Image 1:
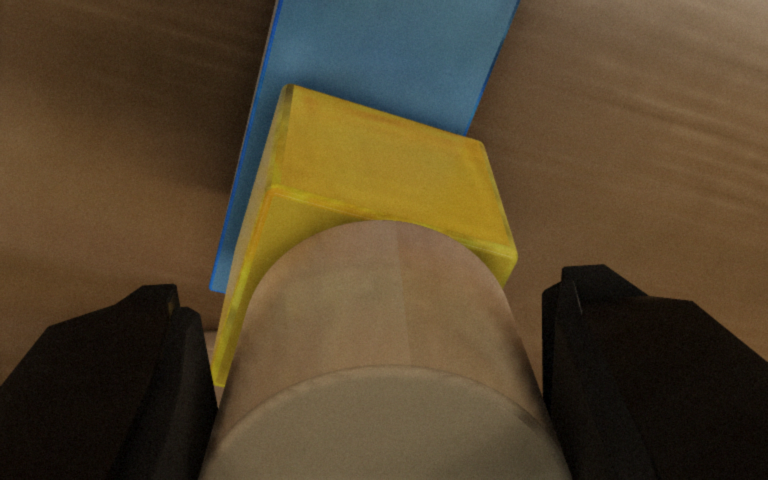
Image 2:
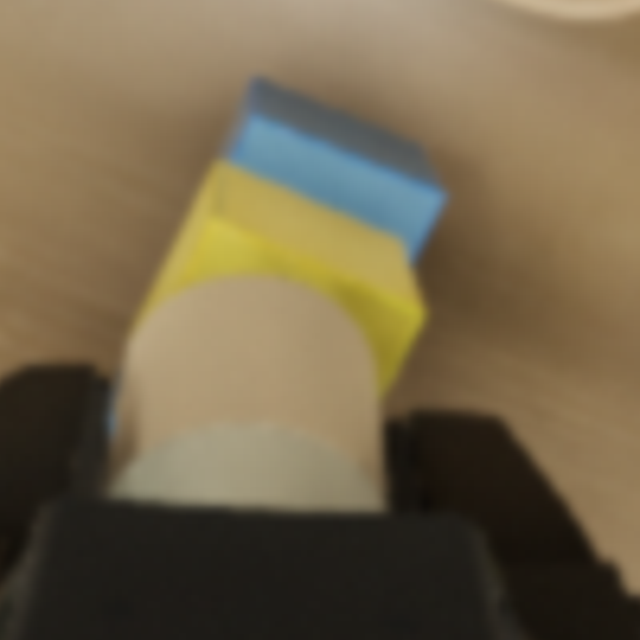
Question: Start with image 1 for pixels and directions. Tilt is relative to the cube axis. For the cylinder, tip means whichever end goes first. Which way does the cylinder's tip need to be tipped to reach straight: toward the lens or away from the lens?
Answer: Toward the lens, by 11°.
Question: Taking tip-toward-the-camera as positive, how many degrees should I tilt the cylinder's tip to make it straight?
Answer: 11 degrees
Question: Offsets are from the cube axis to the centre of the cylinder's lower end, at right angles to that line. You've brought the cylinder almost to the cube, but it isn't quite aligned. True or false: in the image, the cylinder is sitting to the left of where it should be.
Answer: False
